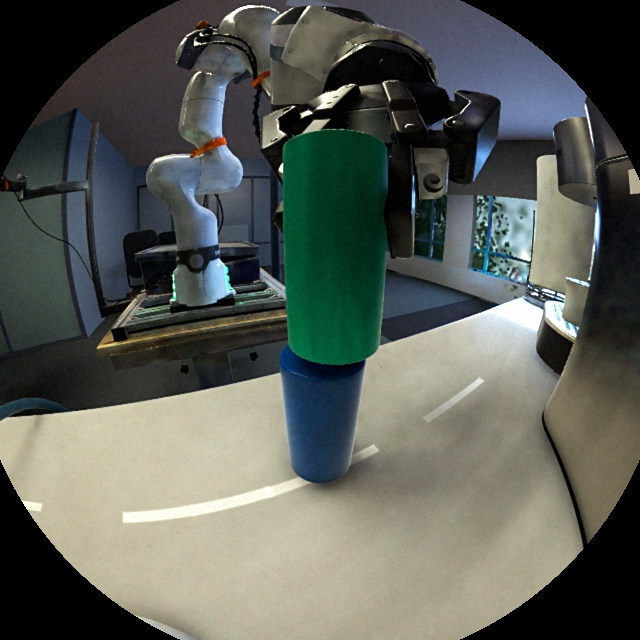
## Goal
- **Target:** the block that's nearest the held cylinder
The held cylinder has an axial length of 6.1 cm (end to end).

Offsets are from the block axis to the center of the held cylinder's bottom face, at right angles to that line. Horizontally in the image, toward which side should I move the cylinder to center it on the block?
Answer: The left.
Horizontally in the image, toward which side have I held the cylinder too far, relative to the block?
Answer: The right.
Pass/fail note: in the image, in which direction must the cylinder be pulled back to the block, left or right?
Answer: Left
